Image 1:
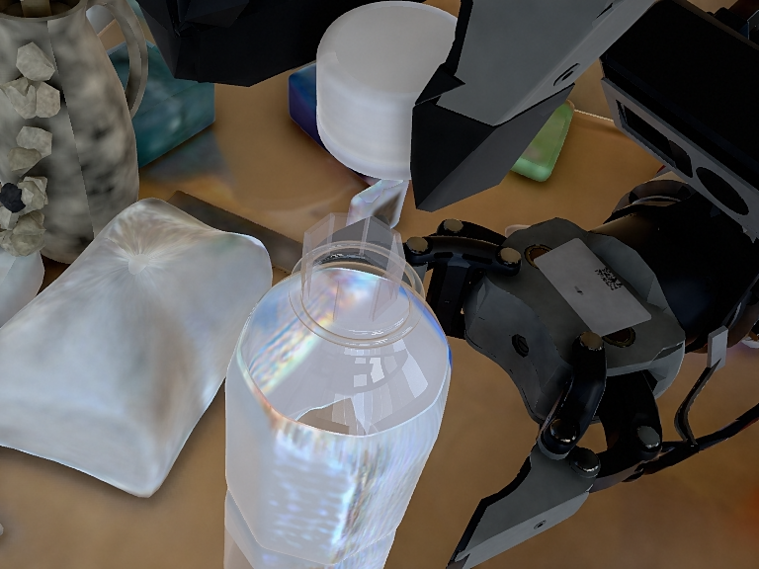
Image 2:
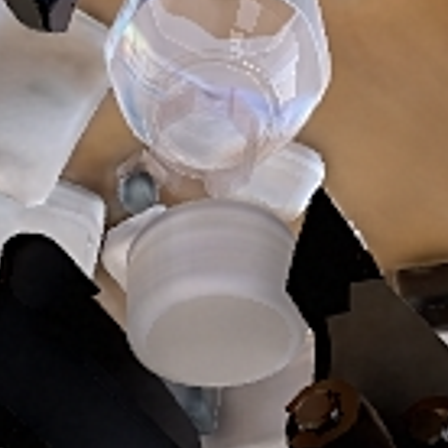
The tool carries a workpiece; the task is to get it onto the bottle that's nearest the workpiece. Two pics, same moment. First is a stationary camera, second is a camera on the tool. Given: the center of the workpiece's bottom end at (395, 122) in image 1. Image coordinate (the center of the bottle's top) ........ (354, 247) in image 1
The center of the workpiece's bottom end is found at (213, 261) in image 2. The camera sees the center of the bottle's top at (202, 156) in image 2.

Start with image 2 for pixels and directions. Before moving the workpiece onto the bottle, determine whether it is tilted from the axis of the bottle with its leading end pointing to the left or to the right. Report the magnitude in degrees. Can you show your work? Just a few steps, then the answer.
Leading end at (213, 261)
10 mm back along its center line: (216, 305)
If it were straight, that would be at (210, 299)
The difference has a component of 6.5 px to the right
At about 6.15 px/mm, that's 6.5 / 6.15 = 1.1 mm
Its rear end leans asin(1.1 / 10) = 6° that way, so its leading end points to the left
Final answer: 6 degrees left
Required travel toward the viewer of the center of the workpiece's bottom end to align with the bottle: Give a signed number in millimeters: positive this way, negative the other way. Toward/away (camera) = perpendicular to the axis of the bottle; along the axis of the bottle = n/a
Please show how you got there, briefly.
Image 2: leading end at (213, 261), bottle at (202, 156)
Image 1: leading end at (395, 122), bottle at (354, 247)
Let g be the gap along the axis, d the offset away from image 2's camera, and s the offset to the right in image 2
s ≈ 4.0 mm
In image 2 it looks 17.6 mm out along the axis: 0.52 g + 0.85 d - 0.02 s = 17.6
In image 1 it looks 24.6 mm out along the axis: 0.7 g - 0.22 d - 0.68 s = 24.6
Solving: g = 38.2 mm, d = -2.6 mm
Final answer: -2.6
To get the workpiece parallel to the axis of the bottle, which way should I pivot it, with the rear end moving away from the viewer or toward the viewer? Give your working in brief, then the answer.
If it were straight, the workpiece would be seen about 39° from end-on
It's seen about 47° from end-on
Its rear end leans 47 - 39 = 8° away from the viewer, so its leading end points toward the viewer
Final answer: Toward
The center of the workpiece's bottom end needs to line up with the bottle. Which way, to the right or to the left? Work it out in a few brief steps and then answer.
Leading end at (213, 261), bottle at (202, 156)
Gap along the axis ≈ 38.1 mm
Pushed straight on, it lands at (221, 148)
Its miss has a component of 18.7 px to the right
Scale that way ≈ 4.64 px/mm
Offset = 18.7 / 4.64 = 4.0 mm
Final answer: Left
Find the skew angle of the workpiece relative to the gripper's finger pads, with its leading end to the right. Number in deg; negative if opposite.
0
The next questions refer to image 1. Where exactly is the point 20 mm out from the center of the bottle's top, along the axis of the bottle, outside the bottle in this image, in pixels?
(366, 181)
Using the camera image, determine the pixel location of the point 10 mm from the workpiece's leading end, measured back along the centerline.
(398, 81)
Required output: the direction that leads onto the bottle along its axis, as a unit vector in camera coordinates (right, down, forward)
[-0.14, 0.66, 0.74]
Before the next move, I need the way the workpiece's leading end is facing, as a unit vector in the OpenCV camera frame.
[-0.04, 0.56, 0.83]
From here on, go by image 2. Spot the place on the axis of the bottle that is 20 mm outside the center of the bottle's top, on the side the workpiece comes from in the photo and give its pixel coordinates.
(196, 209)
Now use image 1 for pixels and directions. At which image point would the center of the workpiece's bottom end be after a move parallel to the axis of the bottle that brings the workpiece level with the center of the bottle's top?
(368, 259)
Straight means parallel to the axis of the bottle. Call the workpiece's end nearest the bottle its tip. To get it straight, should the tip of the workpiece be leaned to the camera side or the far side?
Lean it 8° to the camera side.
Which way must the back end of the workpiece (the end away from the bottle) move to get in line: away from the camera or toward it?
Away from the camera
